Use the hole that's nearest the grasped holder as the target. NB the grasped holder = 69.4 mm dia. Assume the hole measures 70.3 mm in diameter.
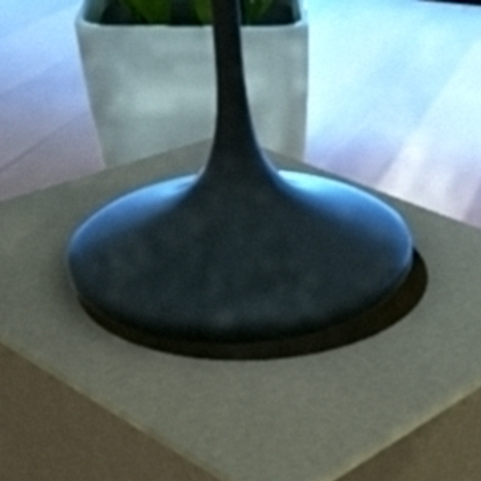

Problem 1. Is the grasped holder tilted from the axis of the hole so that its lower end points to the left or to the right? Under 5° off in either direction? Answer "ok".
ok
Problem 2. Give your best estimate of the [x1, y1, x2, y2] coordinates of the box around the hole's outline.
[77, 204, 427, 361]
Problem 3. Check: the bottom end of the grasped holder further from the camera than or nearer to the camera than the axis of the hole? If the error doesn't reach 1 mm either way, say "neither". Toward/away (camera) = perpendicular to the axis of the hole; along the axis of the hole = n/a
further
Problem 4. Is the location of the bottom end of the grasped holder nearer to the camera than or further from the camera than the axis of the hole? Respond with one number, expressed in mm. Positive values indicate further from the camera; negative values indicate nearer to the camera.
4.3
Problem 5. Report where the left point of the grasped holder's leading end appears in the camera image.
[70, 267]
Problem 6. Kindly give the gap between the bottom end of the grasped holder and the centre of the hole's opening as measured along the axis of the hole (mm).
1.0 mm
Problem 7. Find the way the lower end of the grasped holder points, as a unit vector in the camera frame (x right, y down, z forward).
[-0.04, 0.83, 0.55]
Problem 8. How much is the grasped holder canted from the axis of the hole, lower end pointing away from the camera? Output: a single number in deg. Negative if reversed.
1
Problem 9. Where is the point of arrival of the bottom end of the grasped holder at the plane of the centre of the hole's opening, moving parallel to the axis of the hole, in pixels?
[245, 263]
